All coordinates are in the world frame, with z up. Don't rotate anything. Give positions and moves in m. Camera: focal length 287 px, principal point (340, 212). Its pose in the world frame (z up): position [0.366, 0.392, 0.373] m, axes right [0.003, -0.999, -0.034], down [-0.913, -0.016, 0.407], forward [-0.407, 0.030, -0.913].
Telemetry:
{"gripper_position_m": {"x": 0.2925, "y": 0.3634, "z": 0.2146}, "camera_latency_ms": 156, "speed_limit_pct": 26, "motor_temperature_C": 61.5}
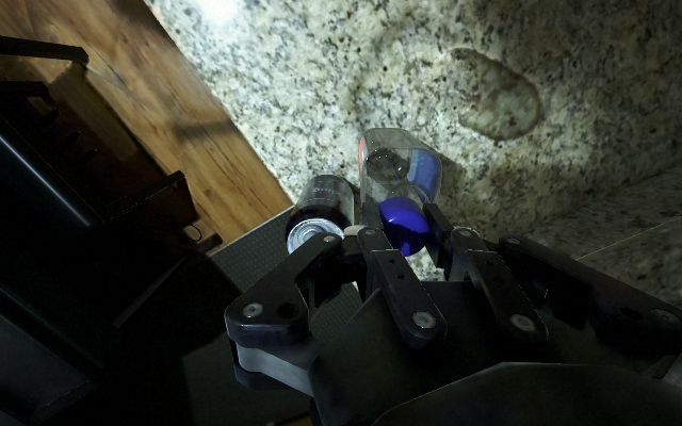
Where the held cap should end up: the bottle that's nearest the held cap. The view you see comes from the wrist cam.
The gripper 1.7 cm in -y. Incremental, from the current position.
{"x": 0.0000, "y": -0.0170, "z": 0.0000}
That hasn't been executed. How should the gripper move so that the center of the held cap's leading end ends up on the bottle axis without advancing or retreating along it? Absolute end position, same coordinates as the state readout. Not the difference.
{"x": 0.2924, "y": 0.3516, "z": 0.2146}
